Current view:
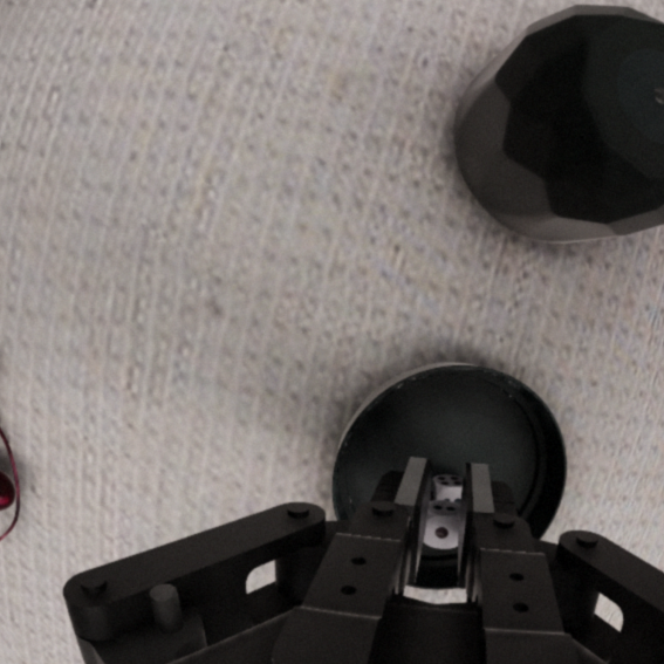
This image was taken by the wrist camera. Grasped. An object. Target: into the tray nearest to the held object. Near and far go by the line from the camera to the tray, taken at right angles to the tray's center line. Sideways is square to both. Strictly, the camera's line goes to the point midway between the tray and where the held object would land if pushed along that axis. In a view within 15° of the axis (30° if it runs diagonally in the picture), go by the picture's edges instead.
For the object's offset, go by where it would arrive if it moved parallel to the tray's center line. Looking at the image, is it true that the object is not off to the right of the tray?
Yes

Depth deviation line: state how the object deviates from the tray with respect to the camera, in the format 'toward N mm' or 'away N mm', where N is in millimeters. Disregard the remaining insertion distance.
away 4 mm

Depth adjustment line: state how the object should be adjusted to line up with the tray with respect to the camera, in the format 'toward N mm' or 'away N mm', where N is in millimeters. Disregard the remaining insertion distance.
toward 4 mm

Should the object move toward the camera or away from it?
toward

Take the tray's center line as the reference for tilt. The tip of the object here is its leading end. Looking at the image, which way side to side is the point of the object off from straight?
Right
